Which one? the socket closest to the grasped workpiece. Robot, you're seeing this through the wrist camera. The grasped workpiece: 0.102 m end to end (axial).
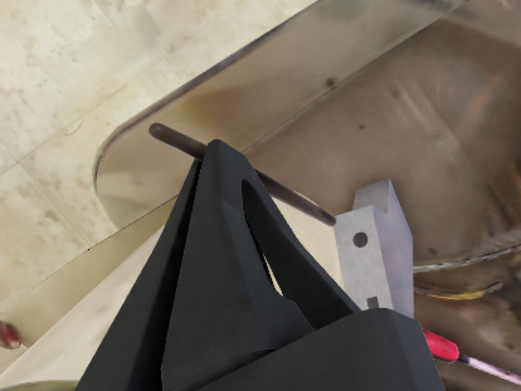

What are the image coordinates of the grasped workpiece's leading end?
[333, 222]
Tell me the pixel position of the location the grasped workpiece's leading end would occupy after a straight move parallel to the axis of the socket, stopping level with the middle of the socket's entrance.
[348, 229]
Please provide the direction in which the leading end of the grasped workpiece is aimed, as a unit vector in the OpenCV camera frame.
[0.47, 0.41, 0.78]
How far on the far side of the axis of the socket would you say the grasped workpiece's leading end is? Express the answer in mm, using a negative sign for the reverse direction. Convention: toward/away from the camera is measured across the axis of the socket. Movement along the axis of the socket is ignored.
7
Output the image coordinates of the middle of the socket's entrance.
[360, 239]
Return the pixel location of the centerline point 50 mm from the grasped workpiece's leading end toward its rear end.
[264, 186]
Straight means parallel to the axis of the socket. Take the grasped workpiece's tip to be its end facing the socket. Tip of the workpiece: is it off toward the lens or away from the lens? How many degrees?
Toward the lens, 6°
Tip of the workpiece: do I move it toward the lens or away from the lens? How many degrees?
Away from the lens, 6°
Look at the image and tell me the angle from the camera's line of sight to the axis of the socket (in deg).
23°
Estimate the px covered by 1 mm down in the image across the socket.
2.3
